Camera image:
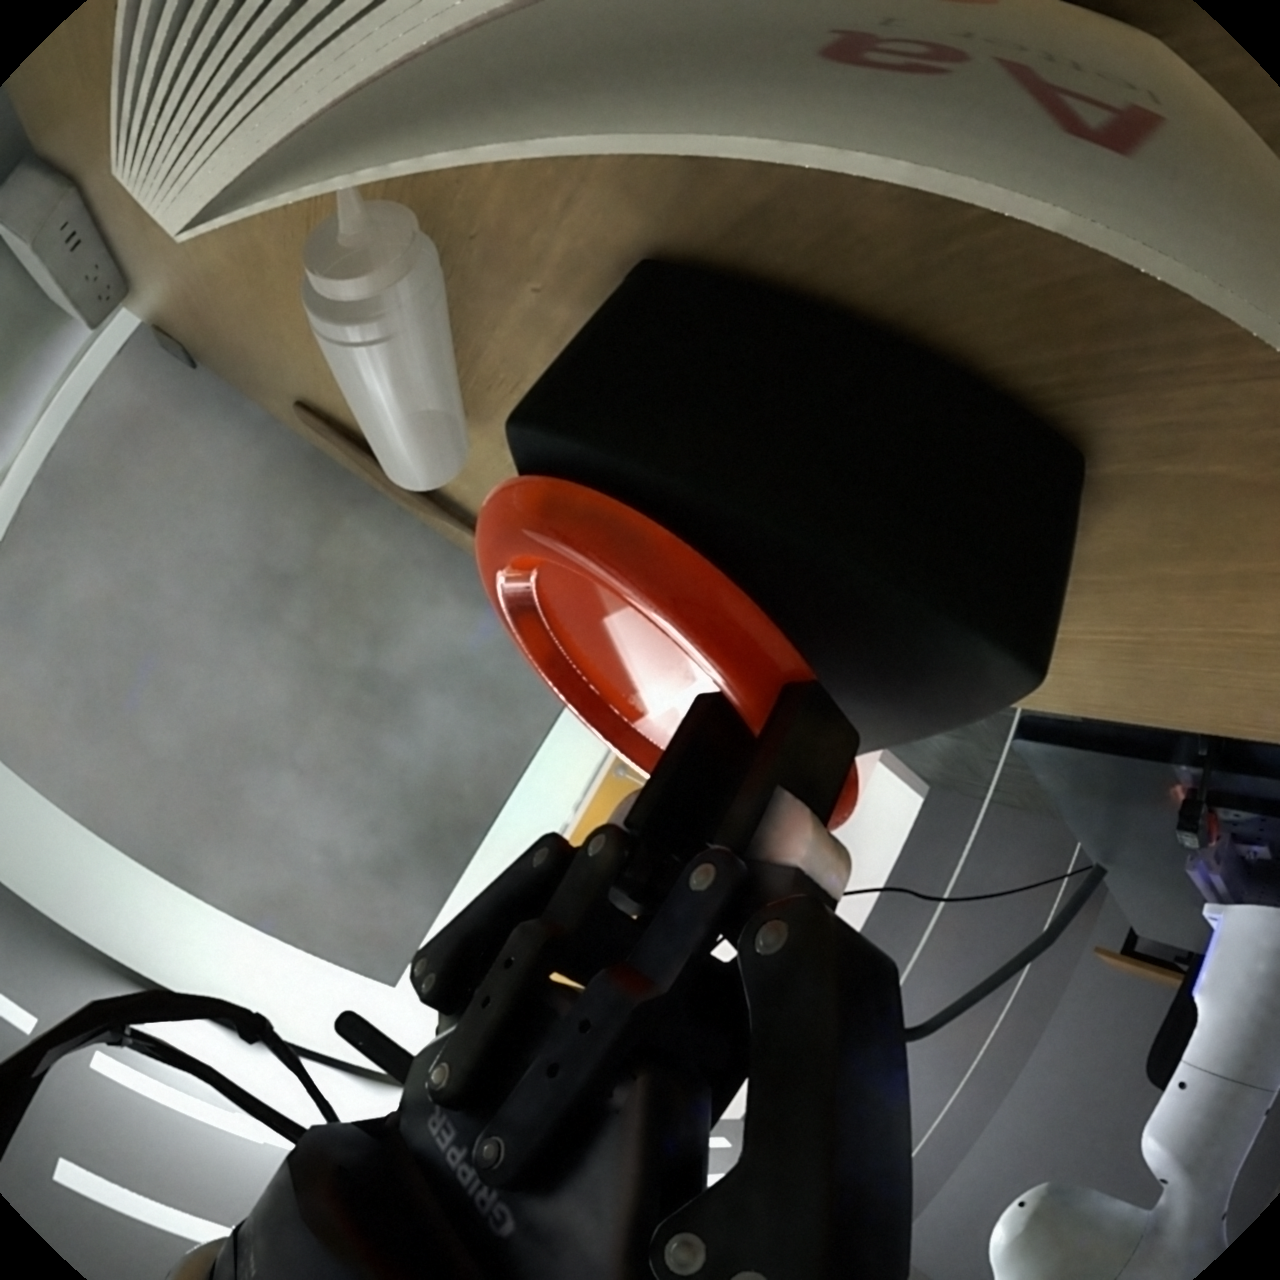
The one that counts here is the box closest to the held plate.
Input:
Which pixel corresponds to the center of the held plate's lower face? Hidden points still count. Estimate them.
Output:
(650, 676)
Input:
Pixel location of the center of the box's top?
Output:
(732, 644)
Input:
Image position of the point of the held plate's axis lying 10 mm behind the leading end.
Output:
(629, 699)
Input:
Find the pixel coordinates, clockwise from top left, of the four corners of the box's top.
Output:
(469, 396), (1081, 691), (849, 762), (585, 625)
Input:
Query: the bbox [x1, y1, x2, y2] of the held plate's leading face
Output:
[487, 472, 859, 828]
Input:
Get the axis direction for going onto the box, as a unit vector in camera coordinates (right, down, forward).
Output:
[0.48, -0.85, 0.21]
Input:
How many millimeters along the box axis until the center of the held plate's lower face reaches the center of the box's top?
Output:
22.4 mm
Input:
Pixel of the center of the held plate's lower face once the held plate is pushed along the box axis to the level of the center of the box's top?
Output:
(683, 616)
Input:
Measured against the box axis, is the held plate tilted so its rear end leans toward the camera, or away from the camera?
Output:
Toward
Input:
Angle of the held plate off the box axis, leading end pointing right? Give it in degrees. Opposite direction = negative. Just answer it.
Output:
12
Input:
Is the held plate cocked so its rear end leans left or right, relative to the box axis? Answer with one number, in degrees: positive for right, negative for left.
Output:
-12
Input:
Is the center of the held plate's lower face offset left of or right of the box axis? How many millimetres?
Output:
Left, 18.1 mm
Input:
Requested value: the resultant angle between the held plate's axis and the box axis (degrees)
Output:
17 degrees
